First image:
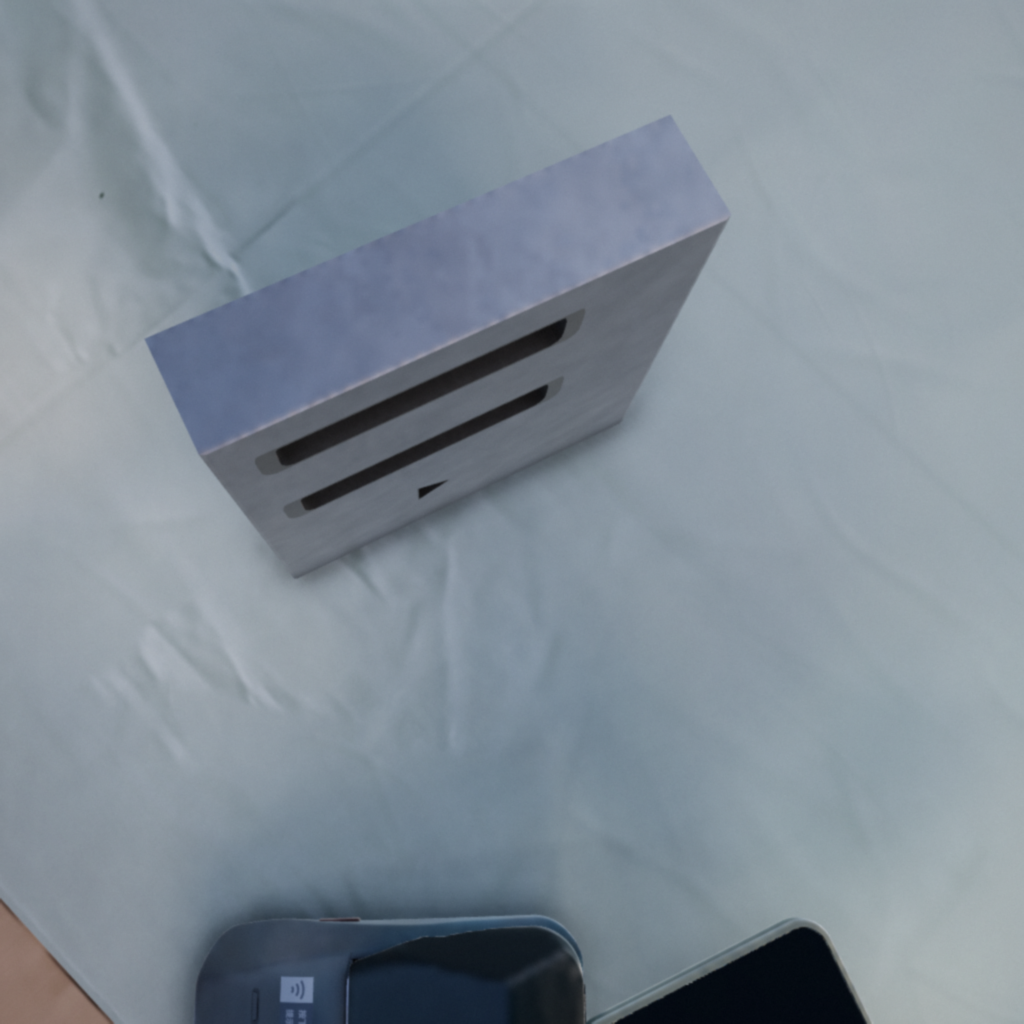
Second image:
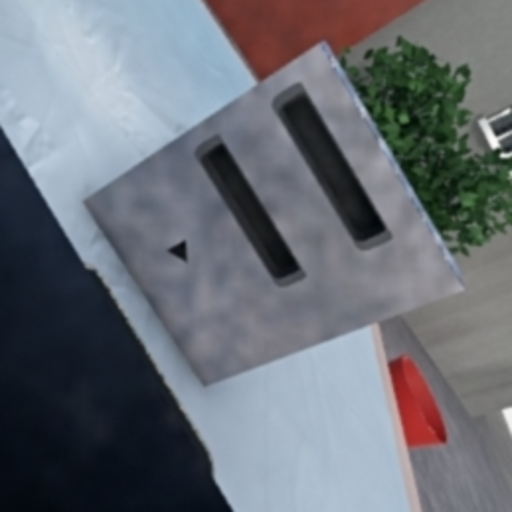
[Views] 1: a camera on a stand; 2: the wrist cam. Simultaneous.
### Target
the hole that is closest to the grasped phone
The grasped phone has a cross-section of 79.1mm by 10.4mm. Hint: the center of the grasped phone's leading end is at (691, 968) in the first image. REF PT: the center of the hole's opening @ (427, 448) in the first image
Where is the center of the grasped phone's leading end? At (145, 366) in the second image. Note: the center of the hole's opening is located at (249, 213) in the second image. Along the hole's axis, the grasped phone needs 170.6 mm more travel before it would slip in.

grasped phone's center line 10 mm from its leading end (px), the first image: (707, 1003)
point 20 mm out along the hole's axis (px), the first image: (456, 503)
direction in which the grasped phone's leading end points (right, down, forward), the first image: [-0.41, -0.88, 0.23]
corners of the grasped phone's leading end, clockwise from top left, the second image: (75, 277), (98, 264), (216, 456), (190, 464)
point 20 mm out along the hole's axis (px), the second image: (242, 224)
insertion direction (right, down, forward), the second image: [0.39, -0.36, 0.85]
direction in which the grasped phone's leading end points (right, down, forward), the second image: [0.40, -0.30, 0.87]
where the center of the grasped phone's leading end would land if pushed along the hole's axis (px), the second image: (246, 212)
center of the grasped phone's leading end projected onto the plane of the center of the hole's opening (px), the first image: (423, 450)

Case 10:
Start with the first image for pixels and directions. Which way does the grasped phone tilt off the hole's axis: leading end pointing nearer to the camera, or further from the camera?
further

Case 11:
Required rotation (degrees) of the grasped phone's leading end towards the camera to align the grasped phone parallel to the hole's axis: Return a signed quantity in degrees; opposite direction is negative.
2

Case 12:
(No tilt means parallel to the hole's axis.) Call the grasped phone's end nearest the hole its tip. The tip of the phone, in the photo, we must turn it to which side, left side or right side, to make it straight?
left

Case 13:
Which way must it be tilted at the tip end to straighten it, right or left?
left

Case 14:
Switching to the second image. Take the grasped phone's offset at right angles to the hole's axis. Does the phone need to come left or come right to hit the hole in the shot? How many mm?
Right, 1.6 mm
